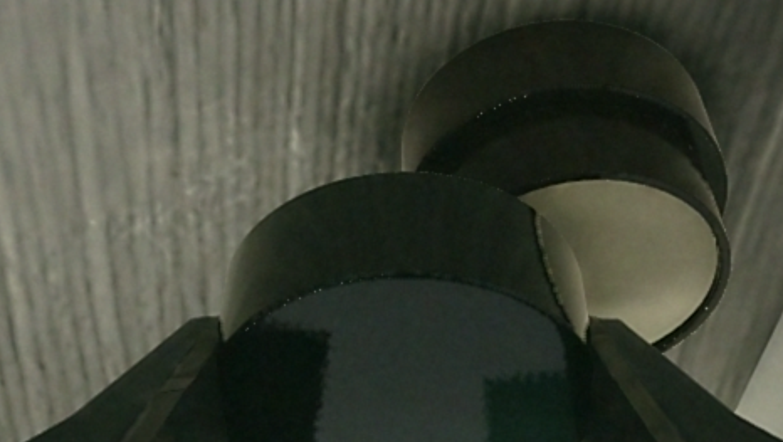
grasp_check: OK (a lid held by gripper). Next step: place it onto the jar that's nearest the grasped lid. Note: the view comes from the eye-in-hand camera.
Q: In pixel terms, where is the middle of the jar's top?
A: [581, 283]
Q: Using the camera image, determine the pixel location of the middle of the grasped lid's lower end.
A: [404, 302]
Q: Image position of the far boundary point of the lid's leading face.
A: [425, 410]
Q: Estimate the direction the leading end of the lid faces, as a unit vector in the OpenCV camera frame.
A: [-0.02, -0.59, 0.81]
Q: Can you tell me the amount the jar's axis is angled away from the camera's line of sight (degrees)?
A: 49
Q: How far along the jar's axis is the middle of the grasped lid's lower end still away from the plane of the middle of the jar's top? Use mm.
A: 4.5 mm
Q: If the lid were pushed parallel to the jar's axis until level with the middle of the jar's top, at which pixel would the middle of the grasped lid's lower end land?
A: [403, 275]
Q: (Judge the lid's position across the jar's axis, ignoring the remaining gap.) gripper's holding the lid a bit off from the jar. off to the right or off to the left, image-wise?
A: to the left
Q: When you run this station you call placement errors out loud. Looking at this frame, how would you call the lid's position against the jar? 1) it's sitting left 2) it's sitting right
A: 1
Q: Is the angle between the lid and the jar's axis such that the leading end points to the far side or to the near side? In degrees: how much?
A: 0°
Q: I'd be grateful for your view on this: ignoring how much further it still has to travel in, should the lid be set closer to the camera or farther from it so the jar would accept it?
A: farther
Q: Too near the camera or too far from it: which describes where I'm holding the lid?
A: Too near the camera.
